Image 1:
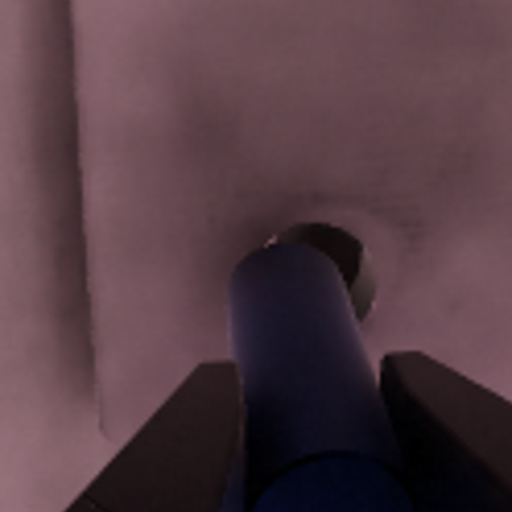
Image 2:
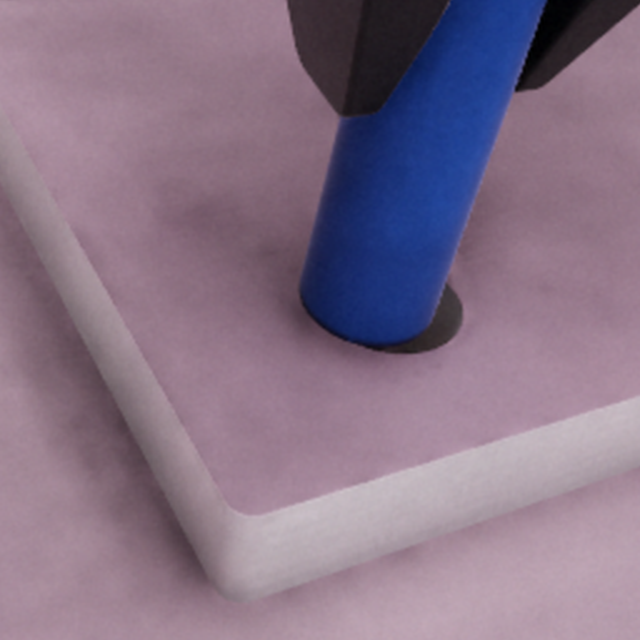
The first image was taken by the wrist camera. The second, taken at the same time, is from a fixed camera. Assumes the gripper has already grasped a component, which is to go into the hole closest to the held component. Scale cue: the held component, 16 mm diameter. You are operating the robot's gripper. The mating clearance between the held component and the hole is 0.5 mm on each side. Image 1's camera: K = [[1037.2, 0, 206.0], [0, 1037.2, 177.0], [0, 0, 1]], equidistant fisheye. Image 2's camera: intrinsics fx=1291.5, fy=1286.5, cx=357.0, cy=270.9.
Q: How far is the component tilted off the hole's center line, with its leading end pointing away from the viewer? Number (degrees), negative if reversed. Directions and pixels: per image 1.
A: -6

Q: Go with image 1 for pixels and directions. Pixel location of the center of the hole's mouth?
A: (313, 285)

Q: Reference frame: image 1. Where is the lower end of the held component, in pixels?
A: (285, 295)

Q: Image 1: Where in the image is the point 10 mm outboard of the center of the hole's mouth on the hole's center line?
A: (321, 310)

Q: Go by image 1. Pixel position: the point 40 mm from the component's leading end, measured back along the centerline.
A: (319, 464)

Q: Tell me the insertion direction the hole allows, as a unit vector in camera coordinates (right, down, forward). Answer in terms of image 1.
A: [0.00, -0.22, 0.98]

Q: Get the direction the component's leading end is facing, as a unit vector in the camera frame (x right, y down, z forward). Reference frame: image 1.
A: [-0.02, -0.32, 0.95]

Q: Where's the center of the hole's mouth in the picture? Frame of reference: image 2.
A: (390, 303)

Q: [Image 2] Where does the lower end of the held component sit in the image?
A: (366, 299)

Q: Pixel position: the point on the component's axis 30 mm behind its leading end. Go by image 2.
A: (428, 90)

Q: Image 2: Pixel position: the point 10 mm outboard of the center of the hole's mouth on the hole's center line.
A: (404, 236)

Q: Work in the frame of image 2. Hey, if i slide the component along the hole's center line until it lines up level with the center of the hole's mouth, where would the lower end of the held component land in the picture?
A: (363, 313)

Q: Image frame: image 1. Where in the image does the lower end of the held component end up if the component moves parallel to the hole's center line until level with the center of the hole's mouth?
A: (284, 290)

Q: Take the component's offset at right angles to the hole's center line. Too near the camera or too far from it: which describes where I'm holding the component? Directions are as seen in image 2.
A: Too near the camera.

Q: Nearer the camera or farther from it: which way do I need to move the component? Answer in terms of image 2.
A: Farther from it.
